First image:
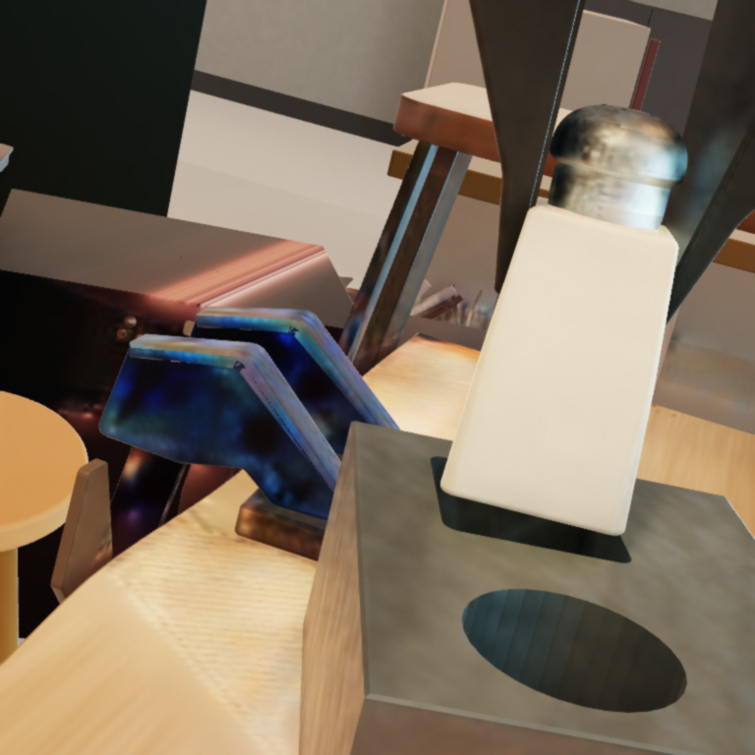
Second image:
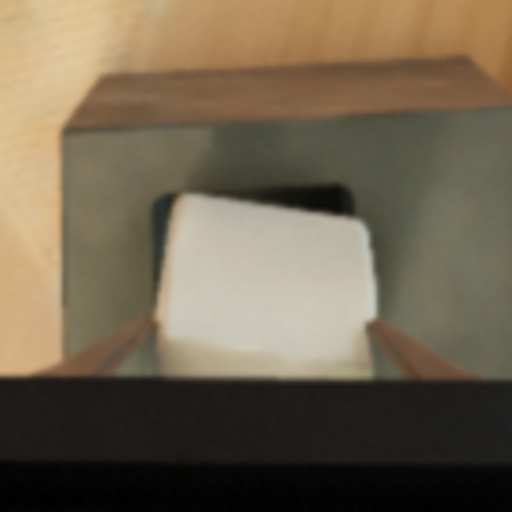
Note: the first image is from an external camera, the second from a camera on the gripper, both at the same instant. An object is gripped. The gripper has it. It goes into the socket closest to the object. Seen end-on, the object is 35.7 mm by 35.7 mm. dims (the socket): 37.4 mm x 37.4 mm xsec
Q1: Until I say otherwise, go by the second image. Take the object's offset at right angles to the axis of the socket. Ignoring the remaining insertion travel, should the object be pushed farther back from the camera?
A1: No.
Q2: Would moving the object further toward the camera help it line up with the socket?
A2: Yes
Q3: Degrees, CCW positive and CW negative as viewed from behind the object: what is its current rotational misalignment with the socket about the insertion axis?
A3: -11°
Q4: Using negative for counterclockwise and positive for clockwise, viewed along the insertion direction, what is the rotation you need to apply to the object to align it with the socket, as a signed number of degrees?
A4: -11°
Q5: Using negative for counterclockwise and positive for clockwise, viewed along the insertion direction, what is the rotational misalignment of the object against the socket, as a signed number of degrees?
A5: +11°
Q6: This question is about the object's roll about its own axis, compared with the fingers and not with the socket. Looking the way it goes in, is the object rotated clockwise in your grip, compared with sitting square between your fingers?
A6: Yes
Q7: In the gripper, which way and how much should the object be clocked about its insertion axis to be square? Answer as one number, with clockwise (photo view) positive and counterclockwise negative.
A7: -8°
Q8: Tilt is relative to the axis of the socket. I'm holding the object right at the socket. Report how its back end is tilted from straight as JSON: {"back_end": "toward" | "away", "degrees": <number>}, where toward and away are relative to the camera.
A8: {"back_end": "toward", "degrees": 4}
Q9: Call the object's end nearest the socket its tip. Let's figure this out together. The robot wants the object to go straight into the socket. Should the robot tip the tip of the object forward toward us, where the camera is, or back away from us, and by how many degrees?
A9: Forward toward us, 4 degrees.
